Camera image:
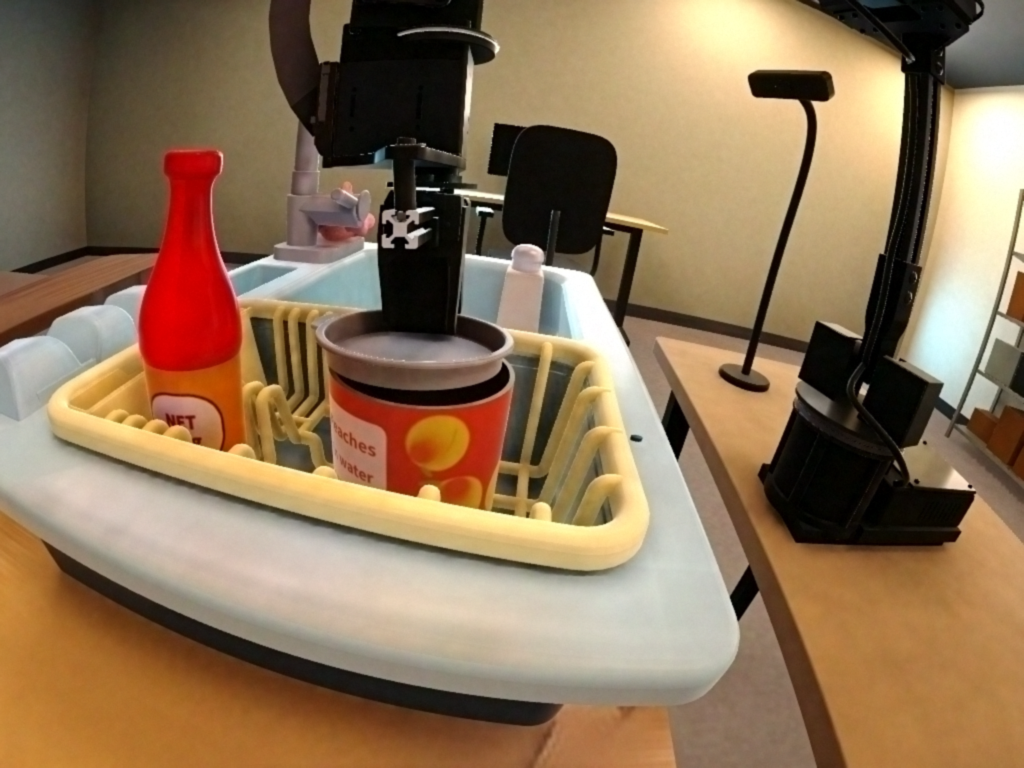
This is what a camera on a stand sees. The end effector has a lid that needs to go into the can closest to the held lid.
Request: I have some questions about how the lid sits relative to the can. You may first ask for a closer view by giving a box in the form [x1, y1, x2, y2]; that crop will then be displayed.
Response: [230, 210, 560, 540]
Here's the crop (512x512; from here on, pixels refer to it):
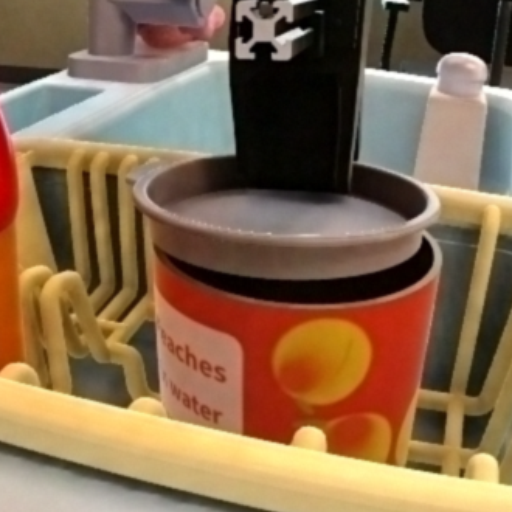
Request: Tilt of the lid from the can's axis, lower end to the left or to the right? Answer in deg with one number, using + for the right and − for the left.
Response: 1
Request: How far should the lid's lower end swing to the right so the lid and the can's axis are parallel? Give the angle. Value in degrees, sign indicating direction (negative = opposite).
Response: -1
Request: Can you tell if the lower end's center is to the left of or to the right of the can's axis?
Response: Left
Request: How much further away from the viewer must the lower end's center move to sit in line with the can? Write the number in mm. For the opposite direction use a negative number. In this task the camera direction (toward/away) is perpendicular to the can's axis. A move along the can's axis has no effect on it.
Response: 0.8
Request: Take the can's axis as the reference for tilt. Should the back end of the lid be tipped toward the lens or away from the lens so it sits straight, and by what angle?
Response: Toward the lens, 4°
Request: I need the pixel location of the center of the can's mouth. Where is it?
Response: x=298, y=239
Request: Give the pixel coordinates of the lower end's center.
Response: x=285, y=226
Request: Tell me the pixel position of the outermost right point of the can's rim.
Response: x=433, y=249
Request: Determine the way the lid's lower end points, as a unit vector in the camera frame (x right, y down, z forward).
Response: [-0.12, 0.93, 0.36]
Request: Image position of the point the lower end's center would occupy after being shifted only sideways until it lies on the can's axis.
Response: x=299, y=226
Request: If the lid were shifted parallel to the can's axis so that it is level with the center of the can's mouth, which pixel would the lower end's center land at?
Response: x=284, y=240
